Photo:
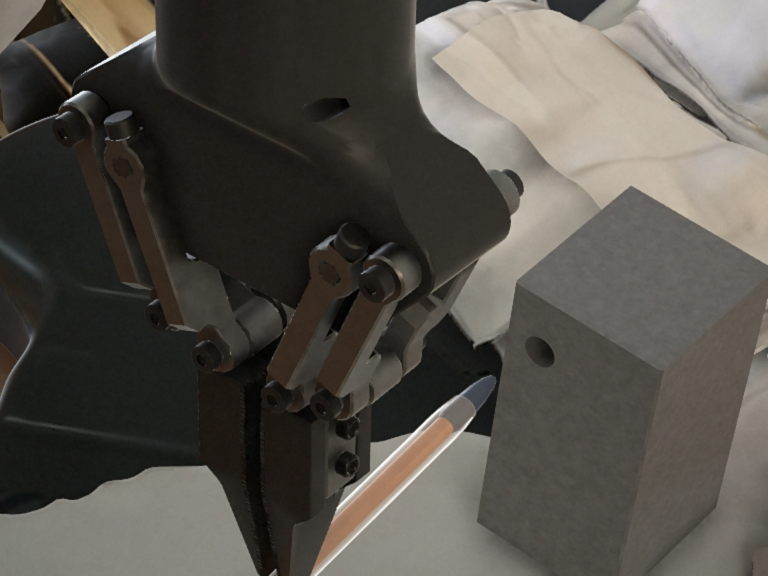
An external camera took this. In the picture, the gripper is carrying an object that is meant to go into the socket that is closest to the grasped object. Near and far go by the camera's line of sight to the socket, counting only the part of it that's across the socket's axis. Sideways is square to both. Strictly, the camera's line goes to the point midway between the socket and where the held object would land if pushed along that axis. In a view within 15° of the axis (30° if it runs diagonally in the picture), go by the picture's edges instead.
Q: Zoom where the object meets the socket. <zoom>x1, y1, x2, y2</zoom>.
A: <zoom>380, 230, 610, 460</zoom>
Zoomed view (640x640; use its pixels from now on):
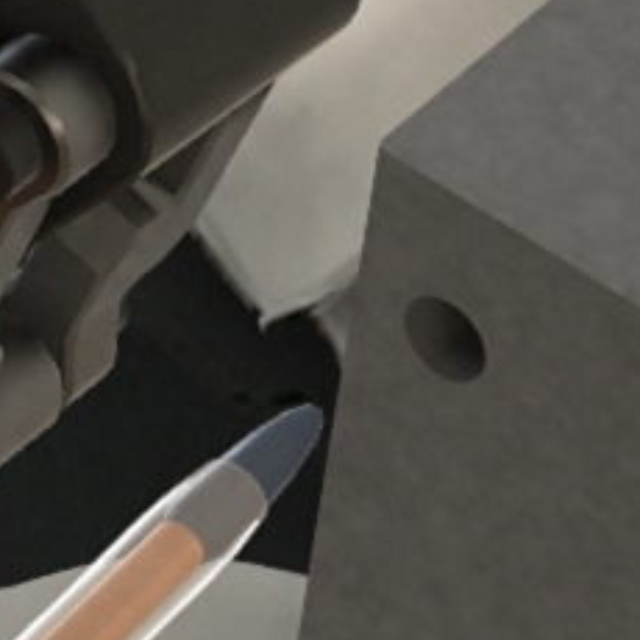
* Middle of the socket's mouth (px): (444, 339)
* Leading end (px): (317, 410)
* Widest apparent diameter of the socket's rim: 102 px
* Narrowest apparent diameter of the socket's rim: 63 px
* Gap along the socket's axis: 17.2 mm
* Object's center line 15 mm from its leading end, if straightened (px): (207, 505)
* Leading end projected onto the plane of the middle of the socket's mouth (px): (441, 304)
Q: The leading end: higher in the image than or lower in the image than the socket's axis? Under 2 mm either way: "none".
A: Higher
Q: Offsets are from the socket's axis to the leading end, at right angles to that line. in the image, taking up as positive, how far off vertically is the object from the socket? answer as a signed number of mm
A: +2.4 mm
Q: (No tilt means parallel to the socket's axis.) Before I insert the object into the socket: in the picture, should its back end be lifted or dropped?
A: Lifted
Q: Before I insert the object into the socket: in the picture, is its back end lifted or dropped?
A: Dropped
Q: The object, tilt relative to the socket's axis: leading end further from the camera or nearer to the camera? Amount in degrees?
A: Nearer, 4.4°
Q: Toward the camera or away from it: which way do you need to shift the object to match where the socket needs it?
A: Away
